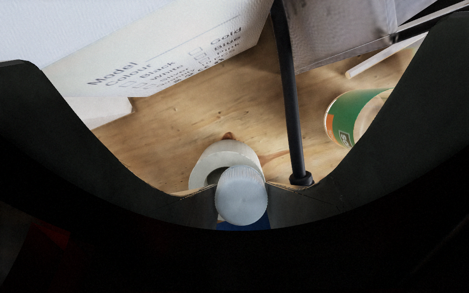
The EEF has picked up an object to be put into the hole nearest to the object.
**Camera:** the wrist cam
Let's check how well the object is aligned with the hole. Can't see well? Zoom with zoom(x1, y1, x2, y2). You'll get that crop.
zoom(170, 130, 290, 250)
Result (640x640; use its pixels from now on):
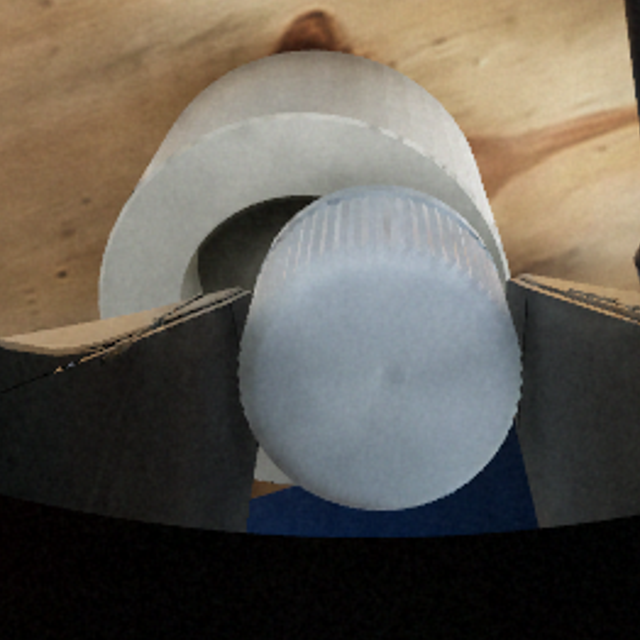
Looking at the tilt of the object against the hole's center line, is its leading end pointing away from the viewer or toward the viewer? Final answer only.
away
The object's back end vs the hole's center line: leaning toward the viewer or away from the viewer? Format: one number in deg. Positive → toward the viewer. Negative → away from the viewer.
5
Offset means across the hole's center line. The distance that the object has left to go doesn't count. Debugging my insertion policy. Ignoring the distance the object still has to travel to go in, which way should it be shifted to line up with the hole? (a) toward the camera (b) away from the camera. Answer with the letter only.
b
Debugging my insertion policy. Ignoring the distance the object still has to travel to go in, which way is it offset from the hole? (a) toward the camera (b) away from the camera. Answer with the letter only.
a
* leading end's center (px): (378, 300)
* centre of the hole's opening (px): (304, 312)
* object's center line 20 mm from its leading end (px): (379, 372)
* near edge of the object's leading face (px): (384, 184)
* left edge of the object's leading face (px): (257, 294)
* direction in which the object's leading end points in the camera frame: [0.03, -0.18, 0.98]
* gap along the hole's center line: 2 mm
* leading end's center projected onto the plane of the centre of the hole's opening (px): (377, 292)
